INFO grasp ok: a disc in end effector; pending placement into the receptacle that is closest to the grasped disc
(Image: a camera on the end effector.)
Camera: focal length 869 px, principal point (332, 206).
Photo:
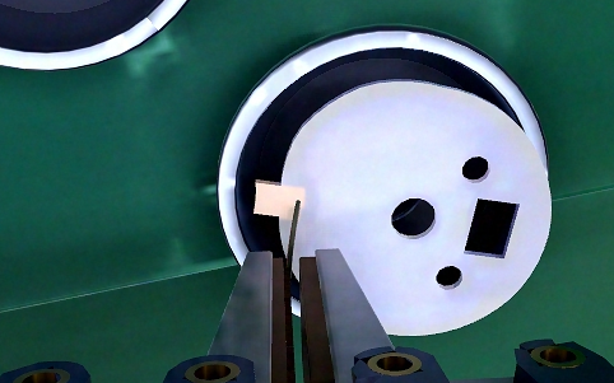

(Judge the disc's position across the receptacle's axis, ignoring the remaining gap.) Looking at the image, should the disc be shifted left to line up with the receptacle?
Yes
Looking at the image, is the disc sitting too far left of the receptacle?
No
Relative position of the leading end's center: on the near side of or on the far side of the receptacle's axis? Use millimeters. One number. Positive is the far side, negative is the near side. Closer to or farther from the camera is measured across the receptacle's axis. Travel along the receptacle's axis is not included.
4.2
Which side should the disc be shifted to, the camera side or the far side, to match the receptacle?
The camera side, 4.2 mm.
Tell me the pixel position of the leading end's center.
(402, 216)
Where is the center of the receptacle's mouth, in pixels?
(384, 193)
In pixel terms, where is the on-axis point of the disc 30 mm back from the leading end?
(428, 291)
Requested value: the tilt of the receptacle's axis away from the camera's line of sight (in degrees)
25°
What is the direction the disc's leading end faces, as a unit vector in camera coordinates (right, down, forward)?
[-0.07, -0.41, 0.91]
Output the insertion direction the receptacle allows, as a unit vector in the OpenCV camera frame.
[-0.08, -0.42, 0.90]
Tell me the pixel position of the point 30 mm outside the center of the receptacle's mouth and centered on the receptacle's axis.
(409, 265)
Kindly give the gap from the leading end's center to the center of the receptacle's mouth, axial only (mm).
3.6 mm
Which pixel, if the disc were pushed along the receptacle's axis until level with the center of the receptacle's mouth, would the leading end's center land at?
(399, 208)
